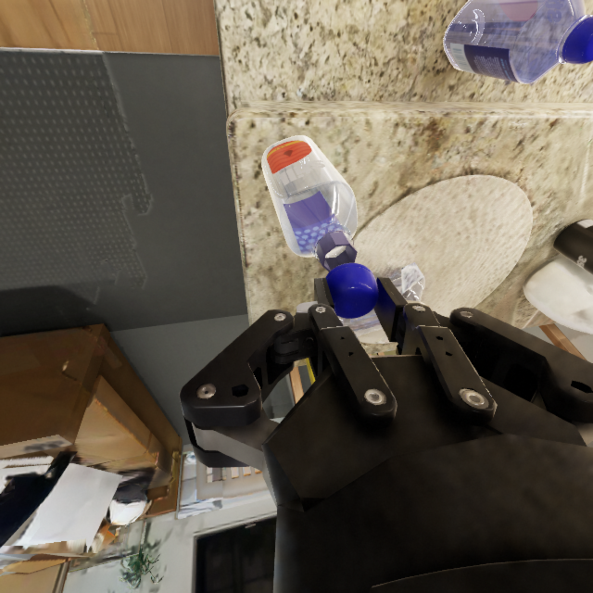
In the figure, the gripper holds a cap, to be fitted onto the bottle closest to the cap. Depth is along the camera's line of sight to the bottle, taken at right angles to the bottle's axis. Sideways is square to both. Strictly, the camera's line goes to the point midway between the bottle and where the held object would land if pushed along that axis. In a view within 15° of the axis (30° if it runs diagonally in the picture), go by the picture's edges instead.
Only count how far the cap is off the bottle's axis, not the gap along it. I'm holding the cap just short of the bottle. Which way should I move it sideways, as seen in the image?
Right.

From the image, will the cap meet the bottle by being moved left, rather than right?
No

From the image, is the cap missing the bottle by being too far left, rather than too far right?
Yes

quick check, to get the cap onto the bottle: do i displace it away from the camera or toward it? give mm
away from the camera, 6 mm

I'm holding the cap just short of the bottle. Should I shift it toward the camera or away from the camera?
I should shift it away from the camera.

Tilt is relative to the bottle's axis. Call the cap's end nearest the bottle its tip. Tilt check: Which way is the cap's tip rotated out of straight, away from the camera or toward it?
The tip is rotated 5° away from the camera.

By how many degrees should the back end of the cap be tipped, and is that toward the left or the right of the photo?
10°, toward the right.

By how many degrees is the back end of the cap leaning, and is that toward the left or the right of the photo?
10°, toward the left.

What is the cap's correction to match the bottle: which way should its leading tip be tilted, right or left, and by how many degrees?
Left, 10 degrees
